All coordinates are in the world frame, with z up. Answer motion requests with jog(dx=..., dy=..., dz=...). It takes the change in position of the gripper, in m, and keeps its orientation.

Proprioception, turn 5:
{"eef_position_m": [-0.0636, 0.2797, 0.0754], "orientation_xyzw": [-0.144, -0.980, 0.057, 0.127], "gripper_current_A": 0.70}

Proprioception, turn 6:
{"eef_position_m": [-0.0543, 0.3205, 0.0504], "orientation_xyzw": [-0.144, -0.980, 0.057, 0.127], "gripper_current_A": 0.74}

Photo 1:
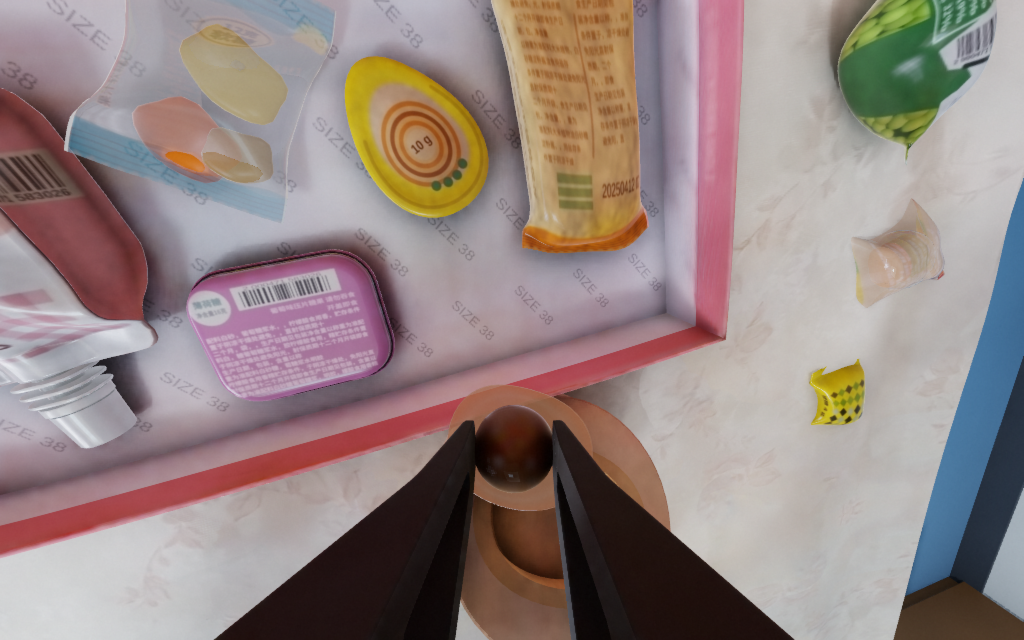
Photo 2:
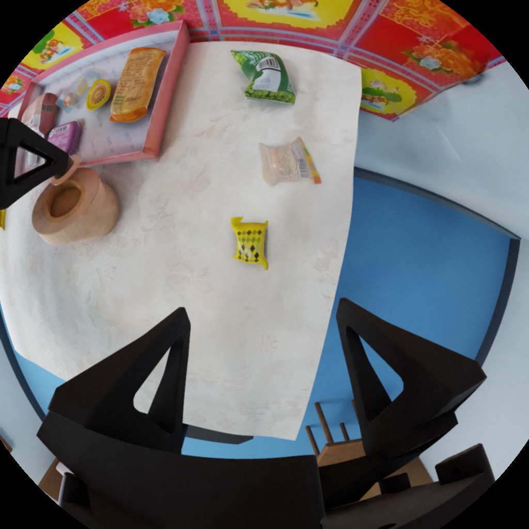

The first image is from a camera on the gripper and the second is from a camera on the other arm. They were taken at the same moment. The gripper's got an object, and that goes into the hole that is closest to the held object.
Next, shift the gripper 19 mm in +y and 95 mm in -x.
jog(dx=-0.0950, dy=0.0190, dz=0.0000)

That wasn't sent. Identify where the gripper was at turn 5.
[-0.0636, 0.2797, 0.0754]
